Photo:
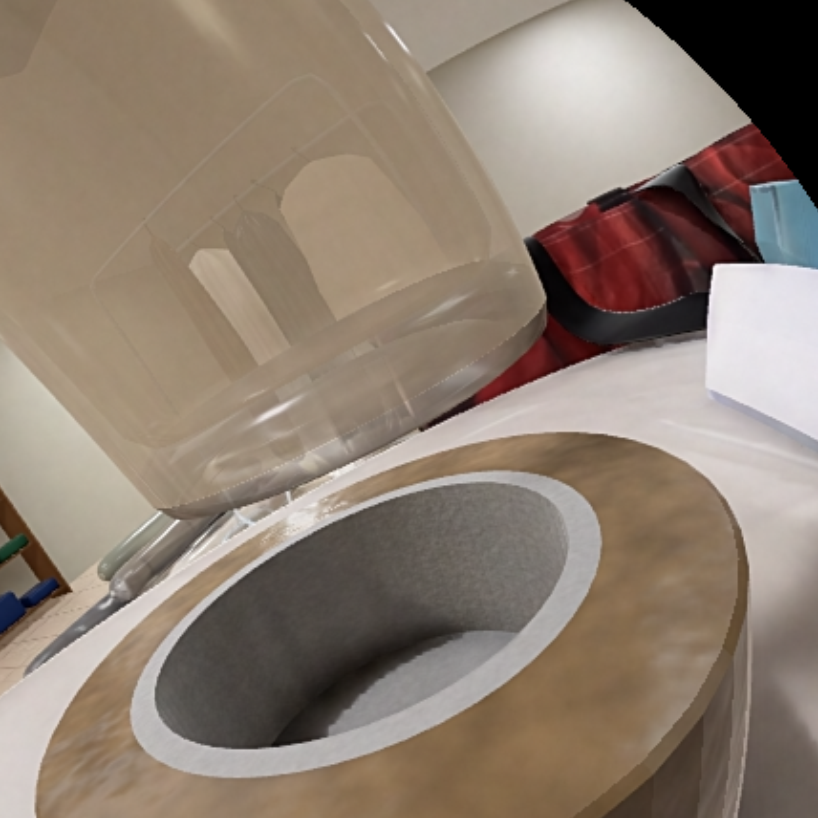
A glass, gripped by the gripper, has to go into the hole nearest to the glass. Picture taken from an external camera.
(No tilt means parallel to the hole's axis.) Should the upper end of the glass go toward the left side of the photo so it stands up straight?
No

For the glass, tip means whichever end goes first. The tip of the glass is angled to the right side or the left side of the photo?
It is angled to the right side.

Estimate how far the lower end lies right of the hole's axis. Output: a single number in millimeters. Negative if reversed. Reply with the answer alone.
10.9

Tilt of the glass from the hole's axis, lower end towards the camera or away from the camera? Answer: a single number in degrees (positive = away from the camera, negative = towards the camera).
3
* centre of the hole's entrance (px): (347, 587)
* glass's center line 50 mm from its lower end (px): (97, 80)
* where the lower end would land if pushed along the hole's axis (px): (421, 551)
